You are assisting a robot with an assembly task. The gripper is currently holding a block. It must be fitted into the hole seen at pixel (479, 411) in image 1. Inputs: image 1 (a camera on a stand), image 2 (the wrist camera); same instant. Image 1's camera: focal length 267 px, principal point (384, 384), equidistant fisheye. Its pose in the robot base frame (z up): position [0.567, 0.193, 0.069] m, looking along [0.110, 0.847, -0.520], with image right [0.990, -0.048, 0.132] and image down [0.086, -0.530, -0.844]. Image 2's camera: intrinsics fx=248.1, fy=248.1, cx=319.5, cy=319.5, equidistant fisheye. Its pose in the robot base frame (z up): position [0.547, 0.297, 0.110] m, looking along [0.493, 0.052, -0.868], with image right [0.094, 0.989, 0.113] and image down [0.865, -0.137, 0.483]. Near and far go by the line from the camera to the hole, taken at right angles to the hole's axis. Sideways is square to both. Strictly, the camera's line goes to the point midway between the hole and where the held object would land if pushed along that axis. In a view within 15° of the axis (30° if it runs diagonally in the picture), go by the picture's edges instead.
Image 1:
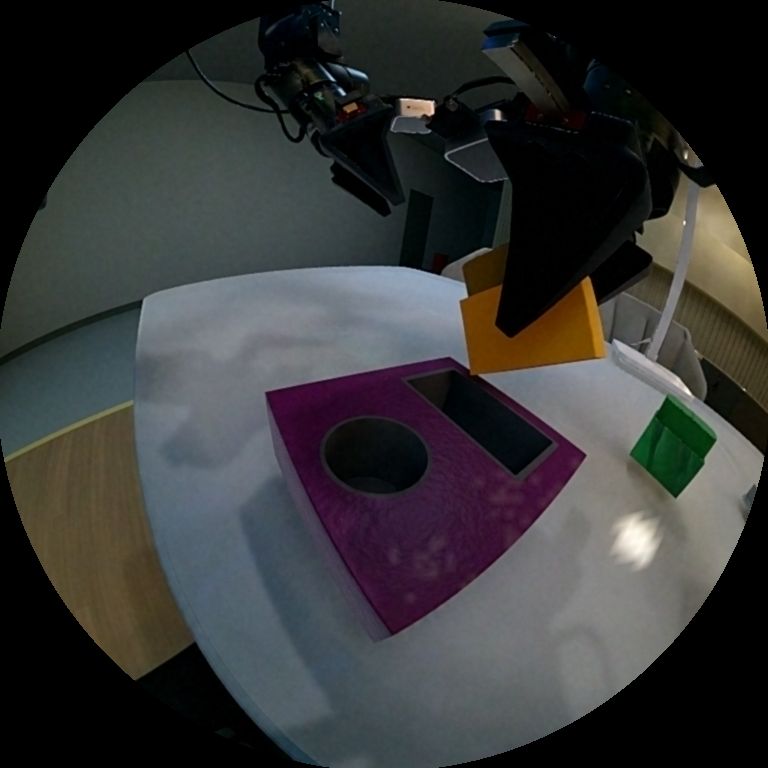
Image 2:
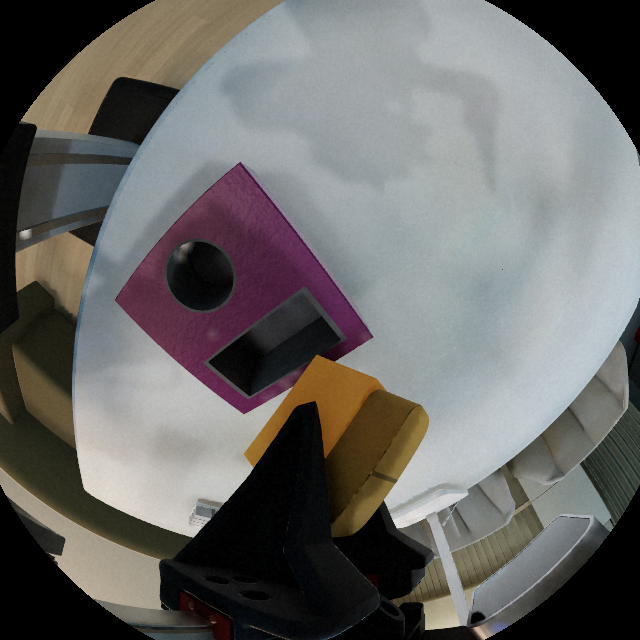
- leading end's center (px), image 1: (539, 366)
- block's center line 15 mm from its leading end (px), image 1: (534, 334)
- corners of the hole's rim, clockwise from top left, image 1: (405, 380), (454, 369), (553, 442), (515, 475)
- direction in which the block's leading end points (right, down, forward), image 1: [0.12, 0.99, -0.02]
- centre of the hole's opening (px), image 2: (271, 352)
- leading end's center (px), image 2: (298, 417)
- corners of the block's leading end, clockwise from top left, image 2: (316, 353), (346, 383), (283, 470), (242, 454)
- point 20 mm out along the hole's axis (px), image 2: (269, 378)
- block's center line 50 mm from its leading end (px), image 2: (372, 469)
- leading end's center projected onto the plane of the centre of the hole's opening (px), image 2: (297, 389)
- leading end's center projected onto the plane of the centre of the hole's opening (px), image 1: (523, 402)
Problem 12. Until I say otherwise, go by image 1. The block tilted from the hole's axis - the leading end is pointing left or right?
right
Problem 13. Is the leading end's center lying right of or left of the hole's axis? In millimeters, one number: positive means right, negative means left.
17.6
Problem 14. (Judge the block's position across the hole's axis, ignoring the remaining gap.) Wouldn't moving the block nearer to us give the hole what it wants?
Yes
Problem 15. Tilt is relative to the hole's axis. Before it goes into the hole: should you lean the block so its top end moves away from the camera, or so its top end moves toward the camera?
toward
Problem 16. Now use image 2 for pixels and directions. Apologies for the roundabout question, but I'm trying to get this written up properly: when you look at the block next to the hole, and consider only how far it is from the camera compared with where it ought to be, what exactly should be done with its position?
Move it closer to the camera
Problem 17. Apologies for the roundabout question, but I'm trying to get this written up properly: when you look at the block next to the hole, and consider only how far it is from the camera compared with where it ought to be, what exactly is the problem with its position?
It's too far from the camera
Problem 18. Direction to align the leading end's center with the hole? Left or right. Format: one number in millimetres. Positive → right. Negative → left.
-13.9
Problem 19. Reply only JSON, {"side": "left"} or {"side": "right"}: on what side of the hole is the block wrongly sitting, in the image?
{"side": "right"}
